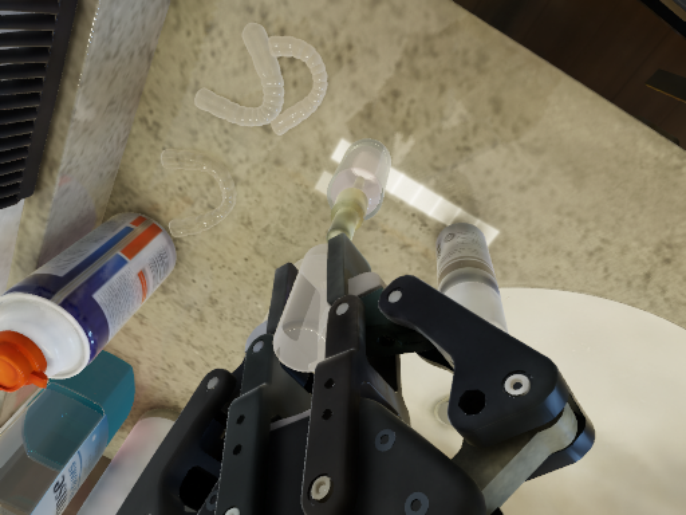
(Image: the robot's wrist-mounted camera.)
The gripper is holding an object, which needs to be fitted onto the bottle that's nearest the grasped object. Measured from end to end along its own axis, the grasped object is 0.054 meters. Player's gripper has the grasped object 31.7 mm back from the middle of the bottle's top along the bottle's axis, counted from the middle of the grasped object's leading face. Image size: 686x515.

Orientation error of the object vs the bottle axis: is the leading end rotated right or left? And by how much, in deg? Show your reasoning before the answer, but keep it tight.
Leading end at (327,266)
50 mm back along its center line: (307,342)
If it were straight, that would be at (301,343)
The difference has a component of 5.5 px right
At about 3.14 px/mm, that's 5.5 / 3.14 = 1.8 mm
Its rear end leans asin(1.8 / 50) = 2° that way, so its leading end points left
Final answer: Left, 2 degrees
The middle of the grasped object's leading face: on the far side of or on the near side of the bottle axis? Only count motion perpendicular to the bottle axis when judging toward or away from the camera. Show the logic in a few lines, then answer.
Leading end at (327,266), bottle at (338,240)
Gap along the axis ≈ 31.7 mm
Pushed straight on, it lands at (339,233)
Its miss has a component of 6.5 px to the near side
Scale that way ≈ 1.91 px/mm
Offset = 6.5 / 1.91 = 3.4 mm
Final answer: Near side
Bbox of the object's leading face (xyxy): [302, 243, 353, 288]
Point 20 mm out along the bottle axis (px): (331,260)
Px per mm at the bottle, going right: 2.1
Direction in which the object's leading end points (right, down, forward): [0.10, -0.46, 0.88]
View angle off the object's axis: 30 degrees
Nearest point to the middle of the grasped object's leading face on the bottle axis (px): (326,273)
